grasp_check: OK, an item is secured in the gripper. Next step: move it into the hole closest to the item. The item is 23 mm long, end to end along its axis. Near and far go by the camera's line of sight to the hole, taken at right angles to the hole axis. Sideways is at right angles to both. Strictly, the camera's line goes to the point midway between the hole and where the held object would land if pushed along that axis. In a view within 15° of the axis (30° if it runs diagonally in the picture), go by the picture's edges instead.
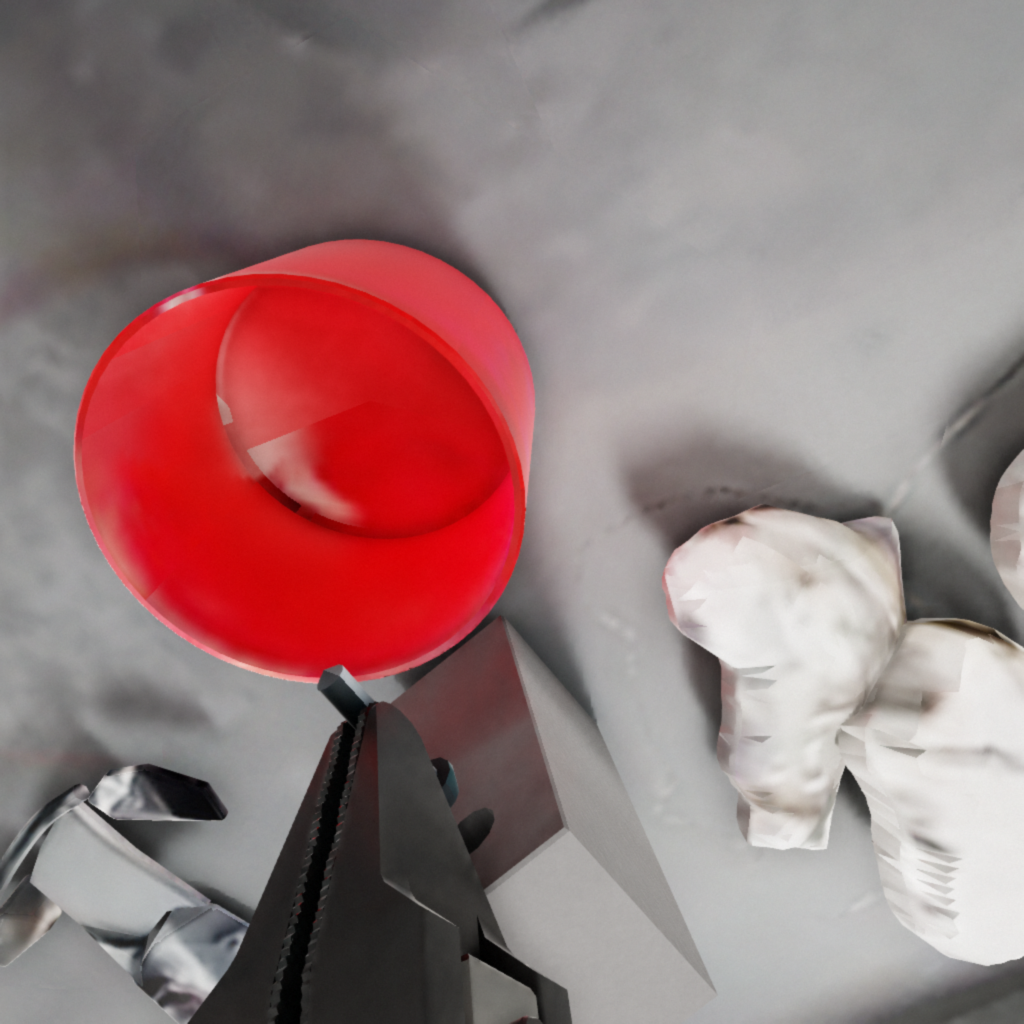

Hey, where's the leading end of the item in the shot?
[444, 802]
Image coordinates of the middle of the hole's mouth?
[468, 834]
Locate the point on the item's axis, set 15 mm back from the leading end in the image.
[365, 716]
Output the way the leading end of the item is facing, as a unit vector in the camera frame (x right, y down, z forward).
[0.58, 0.75, 0.31]
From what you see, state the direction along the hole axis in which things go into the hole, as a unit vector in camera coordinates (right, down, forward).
[0.62, 0.75, 0.23]
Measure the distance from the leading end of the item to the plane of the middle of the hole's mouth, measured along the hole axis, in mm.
5.2
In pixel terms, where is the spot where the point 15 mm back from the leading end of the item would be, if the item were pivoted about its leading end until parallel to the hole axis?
[361, 714]
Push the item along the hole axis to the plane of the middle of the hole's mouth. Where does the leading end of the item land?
[471, 832]
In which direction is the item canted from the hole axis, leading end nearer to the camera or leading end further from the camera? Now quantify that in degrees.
5 deg further
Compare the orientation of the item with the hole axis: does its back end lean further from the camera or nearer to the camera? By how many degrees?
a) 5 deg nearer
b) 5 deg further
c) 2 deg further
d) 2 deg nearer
a
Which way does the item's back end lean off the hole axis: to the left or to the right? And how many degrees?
1 deg right
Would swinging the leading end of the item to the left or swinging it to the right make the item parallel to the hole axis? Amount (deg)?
1 deg right
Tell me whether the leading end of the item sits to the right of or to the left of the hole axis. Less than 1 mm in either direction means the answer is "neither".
neither
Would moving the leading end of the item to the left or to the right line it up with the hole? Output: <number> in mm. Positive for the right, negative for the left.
-0.4
